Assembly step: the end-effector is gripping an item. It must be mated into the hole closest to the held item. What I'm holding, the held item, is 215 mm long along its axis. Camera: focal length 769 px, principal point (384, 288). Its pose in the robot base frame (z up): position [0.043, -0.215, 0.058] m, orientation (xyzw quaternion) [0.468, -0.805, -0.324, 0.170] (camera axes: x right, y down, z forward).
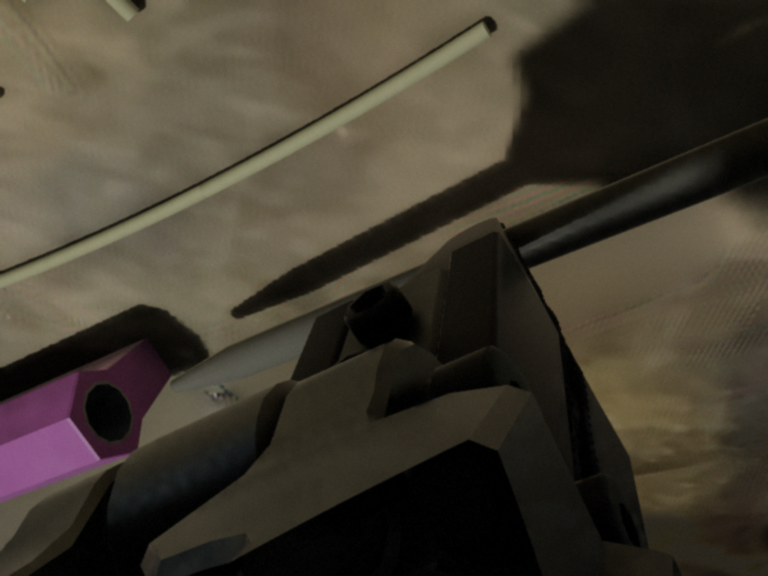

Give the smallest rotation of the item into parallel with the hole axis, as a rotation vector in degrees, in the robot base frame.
[6, 0, -5]
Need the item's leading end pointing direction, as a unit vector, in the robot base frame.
[-0.09, 0.99, -0.11]
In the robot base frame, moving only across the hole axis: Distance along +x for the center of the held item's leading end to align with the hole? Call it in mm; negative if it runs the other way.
2.0
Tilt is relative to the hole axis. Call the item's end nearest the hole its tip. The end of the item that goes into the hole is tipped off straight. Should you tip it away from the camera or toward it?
toward
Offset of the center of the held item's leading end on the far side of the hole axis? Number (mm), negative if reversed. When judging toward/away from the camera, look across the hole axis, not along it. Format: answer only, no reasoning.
3.0
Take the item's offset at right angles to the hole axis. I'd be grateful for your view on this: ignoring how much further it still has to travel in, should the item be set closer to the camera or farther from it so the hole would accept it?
closer
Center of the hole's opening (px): (109, 412)
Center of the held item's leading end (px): (175, 386)
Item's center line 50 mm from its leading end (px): (417, 289)
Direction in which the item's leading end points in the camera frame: [-0.80, 0.33, 0.49]
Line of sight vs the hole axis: 47 degrees
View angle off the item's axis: 44 degrees
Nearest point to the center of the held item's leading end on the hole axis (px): (164, 390)
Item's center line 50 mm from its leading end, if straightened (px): (434, 282)
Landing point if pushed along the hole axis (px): (120, 408)
